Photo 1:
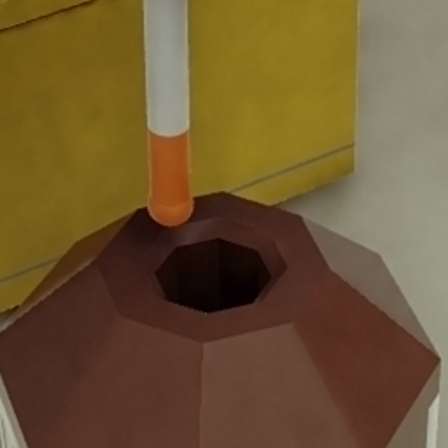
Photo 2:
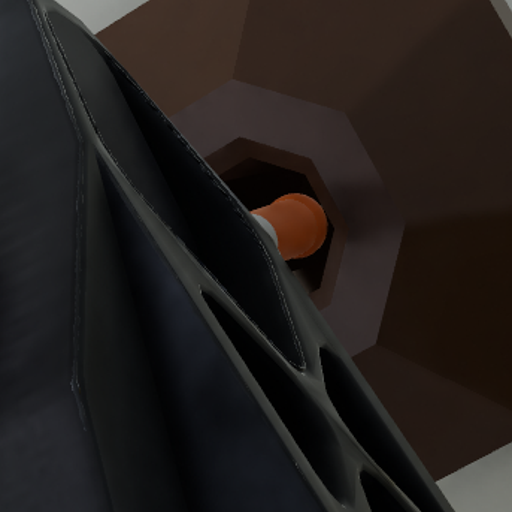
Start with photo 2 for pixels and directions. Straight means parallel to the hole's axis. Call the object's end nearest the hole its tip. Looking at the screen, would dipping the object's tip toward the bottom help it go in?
Yes
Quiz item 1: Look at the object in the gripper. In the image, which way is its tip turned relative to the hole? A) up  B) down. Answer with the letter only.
A
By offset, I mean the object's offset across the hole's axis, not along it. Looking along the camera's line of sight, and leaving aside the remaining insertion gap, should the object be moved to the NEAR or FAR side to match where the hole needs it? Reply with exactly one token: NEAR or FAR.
FAR
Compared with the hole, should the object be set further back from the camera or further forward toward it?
Further back
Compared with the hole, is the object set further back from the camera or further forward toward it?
Further forward
